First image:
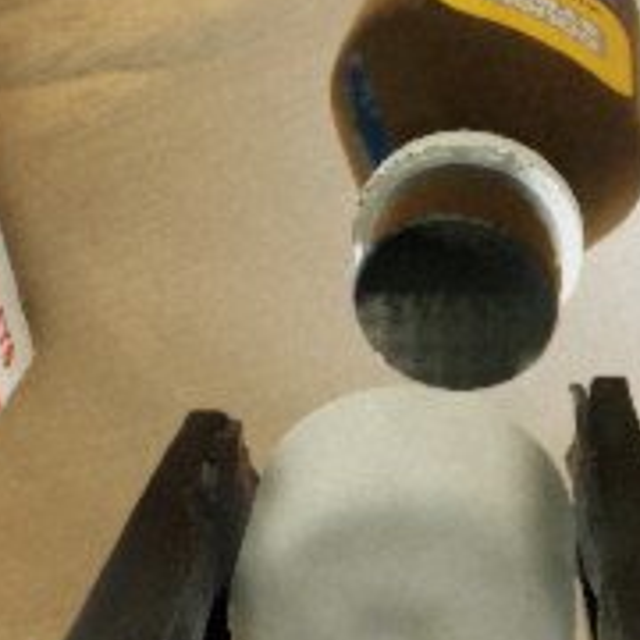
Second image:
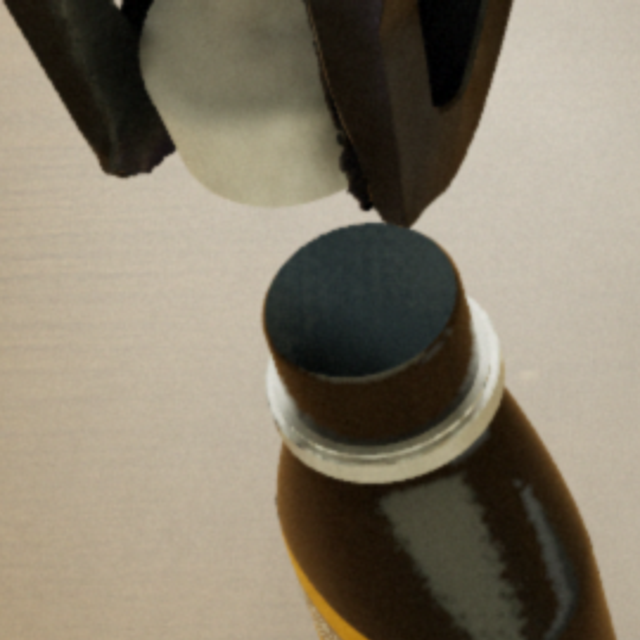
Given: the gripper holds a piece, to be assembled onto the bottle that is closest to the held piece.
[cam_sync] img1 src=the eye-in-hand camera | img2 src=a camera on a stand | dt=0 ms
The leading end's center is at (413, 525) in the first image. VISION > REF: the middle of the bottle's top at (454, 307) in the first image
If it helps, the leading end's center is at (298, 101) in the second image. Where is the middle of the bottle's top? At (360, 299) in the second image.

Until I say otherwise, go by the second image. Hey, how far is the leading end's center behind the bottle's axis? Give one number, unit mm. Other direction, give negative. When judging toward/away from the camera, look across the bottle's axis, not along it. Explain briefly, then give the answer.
The second image: leading end at (298, 101), bottle at (360, 299)
The first image: leading end at (413, 525), bottle at (454, 307)
Let g be the gap along the axis, d the offset away from the second image's camera, and s the offset to the right in the second image
s ≈ 0.1 mm
In the second image it looks 24.1 mm out along the axis: 0.63 g + 0.77 d = 24.1
In the first image it looks 0.2 mm across the axis (right is positive): 0.81 d - 0.59 s = 0.2
Solving: g = 37.9 mm, d = 0.3 mm
Final answer: +0.3
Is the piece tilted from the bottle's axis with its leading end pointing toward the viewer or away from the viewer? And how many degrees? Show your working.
If it were straight, the piece would be seen about 42° from end-on
It's seen about 41° from end-on
Its back end leans 42 - 41 = 1° toward the viewer, so its leading end points away from the viewer
Final answer: away, 1°
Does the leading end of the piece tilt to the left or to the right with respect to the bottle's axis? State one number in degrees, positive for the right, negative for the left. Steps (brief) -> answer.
Leading end at (298, 101)
10 mm back along its center line: (273, 50)
If it were straight, that would be at (281, 45)
The difference has a component of 8.8 px to the left
At about 8.73 px/mm, that's 8.8 / 8.73 = 1.0 mm
Its back end leans asin(1.0 / 10) = 6° that way, so its leading end points to the right
Final answer: +6
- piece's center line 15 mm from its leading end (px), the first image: (399, 634)
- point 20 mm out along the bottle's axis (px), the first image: (434, 409)
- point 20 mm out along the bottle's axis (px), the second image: (328, 197)
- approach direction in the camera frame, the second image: [0.22, 0.59, 0.78]
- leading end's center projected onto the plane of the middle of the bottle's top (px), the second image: (360, 297)
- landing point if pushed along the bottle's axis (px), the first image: (455, 309)
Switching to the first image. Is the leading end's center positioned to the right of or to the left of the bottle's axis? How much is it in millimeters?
right, 0.2 mm
